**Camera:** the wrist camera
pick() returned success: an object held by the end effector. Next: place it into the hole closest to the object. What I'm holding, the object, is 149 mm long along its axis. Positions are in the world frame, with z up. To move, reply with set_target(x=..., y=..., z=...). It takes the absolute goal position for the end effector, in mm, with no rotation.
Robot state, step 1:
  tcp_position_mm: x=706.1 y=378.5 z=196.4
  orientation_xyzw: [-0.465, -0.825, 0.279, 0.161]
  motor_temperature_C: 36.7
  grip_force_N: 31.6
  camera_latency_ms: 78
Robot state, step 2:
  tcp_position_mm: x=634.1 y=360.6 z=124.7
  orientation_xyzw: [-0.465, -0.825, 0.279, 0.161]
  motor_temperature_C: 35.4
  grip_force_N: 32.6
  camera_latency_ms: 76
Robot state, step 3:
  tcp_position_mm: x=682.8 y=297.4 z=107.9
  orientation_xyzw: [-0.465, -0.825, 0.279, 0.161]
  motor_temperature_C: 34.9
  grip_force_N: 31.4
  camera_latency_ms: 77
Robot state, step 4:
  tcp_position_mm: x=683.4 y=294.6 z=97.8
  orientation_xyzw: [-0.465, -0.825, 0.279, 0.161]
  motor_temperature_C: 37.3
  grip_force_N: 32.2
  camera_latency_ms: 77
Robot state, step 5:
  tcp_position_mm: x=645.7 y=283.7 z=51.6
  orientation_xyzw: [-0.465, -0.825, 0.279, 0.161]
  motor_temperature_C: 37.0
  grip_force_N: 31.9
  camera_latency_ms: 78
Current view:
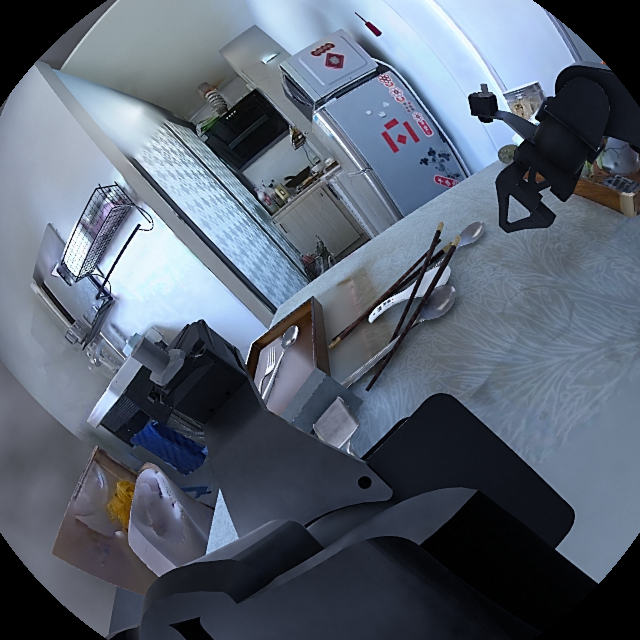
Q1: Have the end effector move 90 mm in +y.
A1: set_target(x=645.7, y=373.7, z=51.6)

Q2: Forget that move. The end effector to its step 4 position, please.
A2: set_target(x=683.4, y=294.6, z=97.8)
